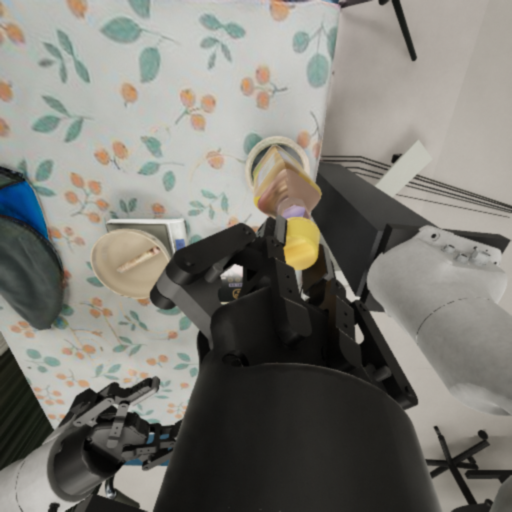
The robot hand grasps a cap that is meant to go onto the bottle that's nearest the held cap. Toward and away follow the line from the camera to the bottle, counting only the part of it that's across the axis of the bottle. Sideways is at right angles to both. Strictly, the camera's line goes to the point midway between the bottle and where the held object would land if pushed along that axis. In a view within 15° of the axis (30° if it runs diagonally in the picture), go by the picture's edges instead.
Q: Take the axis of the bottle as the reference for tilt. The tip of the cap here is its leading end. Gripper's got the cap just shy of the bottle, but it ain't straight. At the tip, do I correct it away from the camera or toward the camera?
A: Away
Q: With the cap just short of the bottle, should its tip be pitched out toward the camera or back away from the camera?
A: Back away from the camera
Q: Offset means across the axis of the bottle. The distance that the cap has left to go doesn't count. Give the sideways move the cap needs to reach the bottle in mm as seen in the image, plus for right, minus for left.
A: +3 mm
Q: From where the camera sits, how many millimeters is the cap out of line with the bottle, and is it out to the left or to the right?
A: 3 mm, to the left
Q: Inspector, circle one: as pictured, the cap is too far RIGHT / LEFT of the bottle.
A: Left
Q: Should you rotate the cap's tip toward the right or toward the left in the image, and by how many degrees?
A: Toward the left, 15°
